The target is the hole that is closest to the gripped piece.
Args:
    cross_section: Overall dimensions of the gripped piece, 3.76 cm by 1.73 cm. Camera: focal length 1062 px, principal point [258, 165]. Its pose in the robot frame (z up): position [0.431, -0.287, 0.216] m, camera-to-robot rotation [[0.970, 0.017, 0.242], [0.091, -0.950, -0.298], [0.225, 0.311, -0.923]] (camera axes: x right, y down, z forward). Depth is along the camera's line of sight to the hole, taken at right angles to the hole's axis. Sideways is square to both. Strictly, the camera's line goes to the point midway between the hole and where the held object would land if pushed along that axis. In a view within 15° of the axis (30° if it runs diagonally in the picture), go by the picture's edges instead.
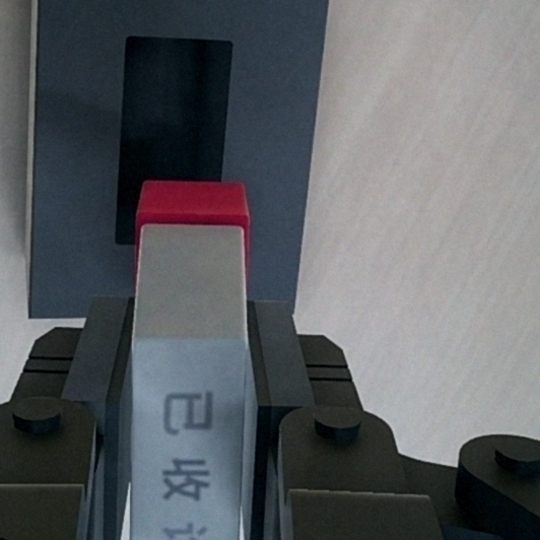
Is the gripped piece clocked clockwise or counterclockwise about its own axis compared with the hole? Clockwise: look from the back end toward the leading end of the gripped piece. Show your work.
Across its leading end, its midline runs from [141, 283] to [240, 285]
Matched to the hole, that would run from [141, 281] to [240, 287]
So it's rolled about 2° counterclockwise
So: counterclockwise
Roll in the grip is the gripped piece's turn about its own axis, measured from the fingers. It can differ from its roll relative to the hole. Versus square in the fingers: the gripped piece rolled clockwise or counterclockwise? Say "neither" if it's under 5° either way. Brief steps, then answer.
Across its leading end, its midline runs from [141, 283] to [240, 285]
Square in the fingers, that would run from [141, 282] to [240, 286]
So it's rolled about 1° counterclockwise
So: neither
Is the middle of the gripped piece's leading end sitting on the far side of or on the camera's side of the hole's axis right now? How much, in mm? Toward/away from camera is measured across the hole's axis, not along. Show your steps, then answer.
Leading end at [190, 284], hole at [172, 144]
Gap along the axis ≈ 16.7 mm
Pushed straight in, it lands at [176, 248]
Its miss has a component of 95.8 px away from the camera
Scale that way ≈ 4.97 px/mm
Offset = 95.8 / 4.97 = 19.3 mm
So: 19.3 mm to the far side
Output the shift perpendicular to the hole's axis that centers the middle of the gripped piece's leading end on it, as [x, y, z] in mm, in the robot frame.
[-2.1, 20.5, 0.0]
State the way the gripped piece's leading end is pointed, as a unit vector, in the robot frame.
[0.18, -0.07, -0.98]
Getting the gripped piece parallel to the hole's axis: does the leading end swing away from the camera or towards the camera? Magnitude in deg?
8° towards
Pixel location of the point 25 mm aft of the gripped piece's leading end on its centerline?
[189, 340]
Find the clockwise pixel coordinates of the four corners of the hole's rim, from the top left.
[125, 35], [233, 40], [216, 244], [114, 245]
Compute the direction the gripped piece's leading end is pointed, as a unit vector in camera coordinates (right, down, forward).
[-0.05, -0.23, 0.97]
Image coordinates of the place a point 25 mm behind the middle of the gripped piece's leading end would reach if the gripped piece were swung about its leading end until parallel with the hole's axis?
[217, 351]
